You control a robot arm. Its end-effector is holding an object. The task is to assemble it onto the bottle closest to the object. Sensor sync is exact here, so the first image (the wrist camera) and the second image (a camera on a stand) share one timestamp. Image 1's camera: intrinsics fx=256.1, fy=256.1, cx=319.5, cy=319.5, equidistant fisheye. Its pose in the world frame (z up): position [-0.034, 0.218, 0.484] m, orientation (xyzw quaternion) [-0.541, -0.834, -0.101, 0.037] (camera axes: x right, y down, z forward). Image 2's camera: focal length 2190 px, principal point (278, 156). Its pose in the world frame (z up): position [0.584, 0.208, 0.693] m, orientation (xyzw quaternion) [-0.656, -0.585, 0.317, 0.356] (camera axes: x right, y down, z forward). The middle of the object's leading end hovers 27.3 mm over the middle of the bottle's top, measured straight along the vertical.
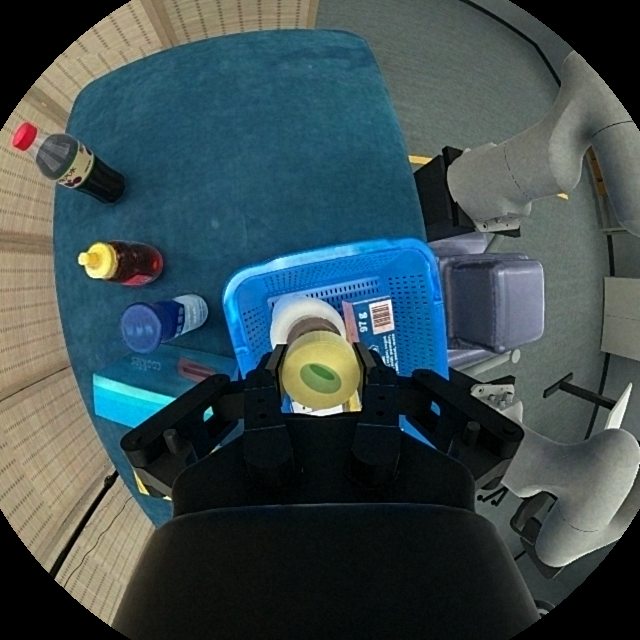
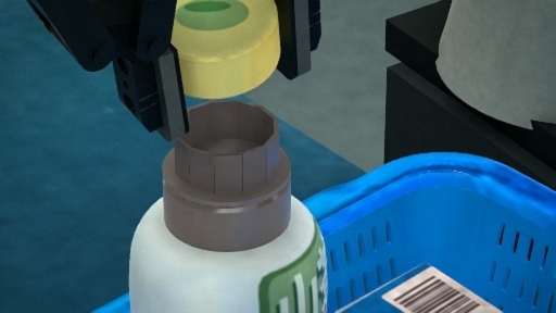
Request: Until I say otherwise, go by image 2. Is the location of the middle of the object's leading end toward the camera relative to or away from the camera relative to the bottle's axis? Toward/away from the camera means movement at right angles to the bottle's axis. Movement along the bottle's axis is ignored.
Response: Toward
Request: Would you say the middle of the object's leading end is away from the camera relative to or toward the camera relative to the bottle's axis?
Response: Toward
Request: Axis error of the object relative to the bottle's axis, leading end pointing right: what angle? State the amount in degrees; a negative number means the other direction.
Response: 4
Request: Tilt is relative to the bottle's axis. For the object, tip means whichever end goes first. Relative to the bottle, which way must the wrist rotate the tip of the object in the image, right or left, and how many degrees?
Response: Left, 4 degrees
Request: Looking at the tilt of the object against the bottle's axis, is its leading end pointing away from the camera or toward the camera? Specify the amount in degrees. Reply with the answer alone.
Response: Away, 12°
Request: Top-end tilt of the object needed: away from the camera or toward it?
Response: The top end needs tilting 12° away from the camera.
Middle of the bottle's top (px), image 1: (318, 350)
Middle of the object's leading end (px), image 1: (320, 363)
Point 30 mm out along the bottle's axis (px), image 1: (327, 363)
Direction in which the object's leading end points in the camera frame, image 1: [-0.01, -0.28, 0.96]
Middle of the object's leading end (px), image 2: (216, 56)
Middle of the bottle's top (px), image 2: (226, 127)
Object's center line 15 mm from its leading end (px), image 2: (212, 21)
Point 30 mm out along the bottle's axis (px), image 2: (225, 45)
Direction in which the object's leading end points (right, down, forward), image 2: [0.06, 0.70, 0.71]
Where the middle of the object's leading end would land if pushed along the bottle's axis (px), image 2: (217, 130)
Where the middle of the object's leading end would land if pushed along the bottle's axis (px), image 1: (313, 351)
